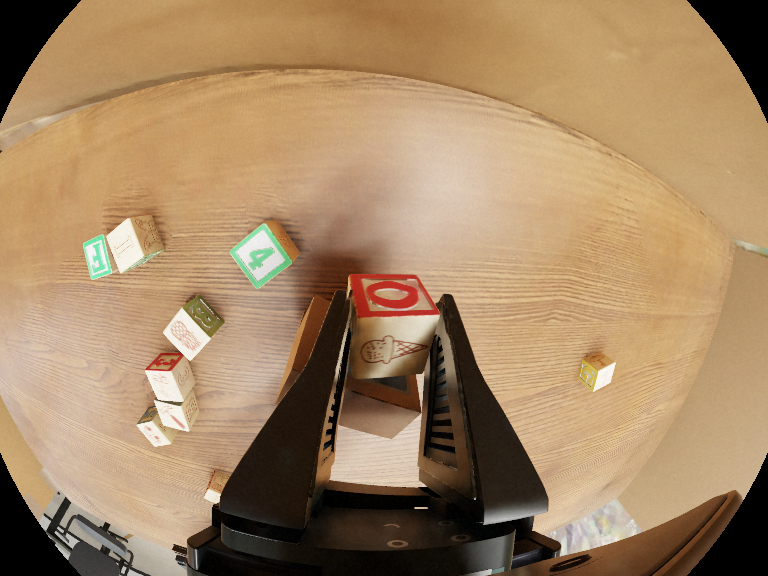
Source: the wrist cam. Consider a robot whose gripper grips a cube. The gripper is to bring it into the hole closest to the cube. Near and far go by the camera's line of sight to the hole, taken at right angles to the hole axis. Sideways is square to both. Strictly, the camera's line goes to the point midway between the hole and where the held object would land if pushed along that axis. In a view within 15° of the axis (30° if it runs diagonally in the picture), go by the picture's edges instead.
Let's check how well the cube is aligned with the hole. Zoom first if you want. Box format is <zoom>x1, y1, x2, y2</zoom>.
<zoom>280, 230, 540, 490</zoom>
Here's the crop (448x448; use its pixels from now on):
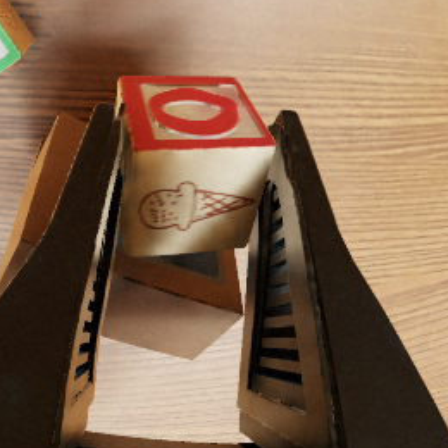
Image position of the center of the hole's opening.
(163, 216)
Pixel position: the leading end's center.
(176, 210)
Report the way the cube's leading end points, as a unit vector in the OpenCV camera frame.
[-0.12, 0.86, 0.50]
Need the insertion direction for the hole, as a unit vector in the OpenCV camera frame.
[-0.49, 0.76, 0.43]
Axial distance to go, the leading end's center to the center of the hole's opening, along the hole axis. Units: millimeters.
15 mm
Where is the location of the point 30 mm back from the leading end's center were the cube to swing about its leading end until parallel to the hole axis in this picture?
(242, 121)
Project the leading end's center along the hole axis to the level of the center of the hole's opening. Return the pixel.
(148, 247)
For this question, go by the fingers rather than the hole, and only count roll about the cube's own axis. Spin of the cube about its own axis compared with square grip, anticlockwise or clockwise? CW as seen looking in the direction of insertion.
Anticlockwise
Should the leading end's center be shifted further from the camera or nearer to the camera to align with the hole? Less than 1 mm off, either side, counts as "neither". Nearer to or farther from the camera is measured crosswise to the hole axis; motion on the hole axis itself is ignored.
Further
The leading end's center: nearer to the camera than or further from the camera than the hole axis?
Nearer
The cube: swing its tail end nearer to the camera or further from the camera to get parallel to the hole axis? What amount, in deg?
Further, 10°
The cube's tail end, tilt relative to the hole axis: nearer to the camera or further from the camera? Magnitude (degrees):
Nearer, 10°
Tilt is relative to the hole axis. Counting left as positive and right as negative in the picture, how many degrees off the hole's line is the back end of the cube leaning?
20°
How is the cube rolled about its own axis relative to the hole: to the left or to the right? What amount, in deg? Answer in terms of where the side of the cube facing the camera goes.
Right, 10°
